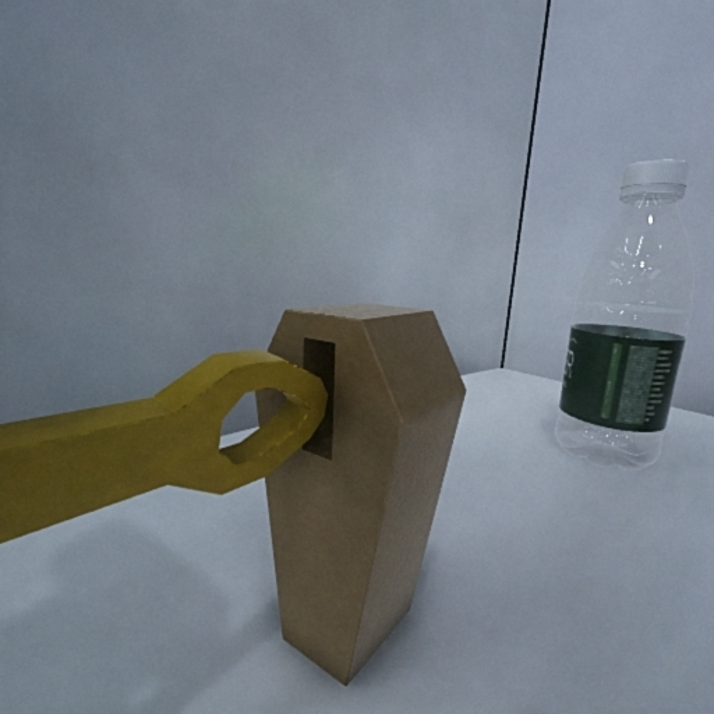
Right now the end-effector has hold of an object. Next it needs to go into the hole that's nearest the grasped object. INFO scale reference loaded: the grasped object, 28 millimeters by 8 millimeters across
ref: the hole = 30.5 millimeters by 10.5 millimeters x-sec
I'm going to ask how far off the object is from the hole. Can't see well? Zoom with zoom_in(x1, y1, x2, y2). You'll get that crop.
zoom_in(20, 180, 440, 600)
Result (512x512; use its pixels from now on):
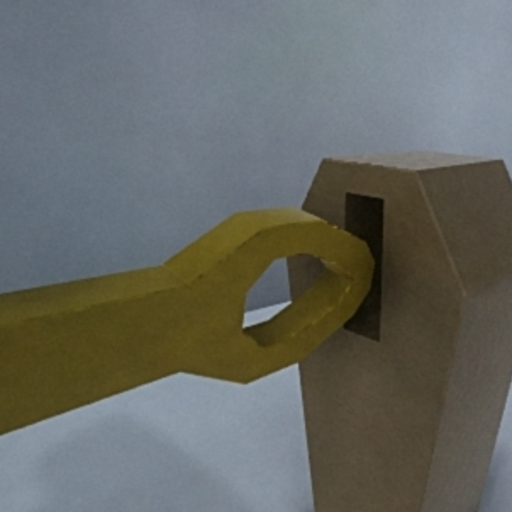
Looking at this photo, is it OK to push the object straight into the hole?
No. Tilt the object's rear end 2.5° down in the image, pivoting on its leading end. Twist it 8.6° counterclockwise, as seen from its rear end. Then slide it straight in.
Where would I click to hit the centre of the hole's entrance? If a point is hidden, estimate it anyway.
(362, 267)
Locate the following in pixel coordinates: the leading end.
(359, 268)
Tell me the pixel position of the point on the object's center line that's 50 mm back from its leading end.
(104, 335)
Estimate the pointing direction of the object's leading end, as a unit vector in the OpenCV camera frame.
[0.60, -0.10, 0.80]
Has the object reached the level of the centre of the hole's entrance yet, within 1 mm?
yes
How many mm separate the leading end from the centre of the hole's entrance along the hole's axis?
0.8 mm
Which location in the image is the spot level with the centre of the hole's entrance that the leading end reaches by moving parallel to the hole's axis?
(361, 268)
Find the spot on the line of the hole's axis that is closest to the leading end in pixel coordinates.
(360, 268)
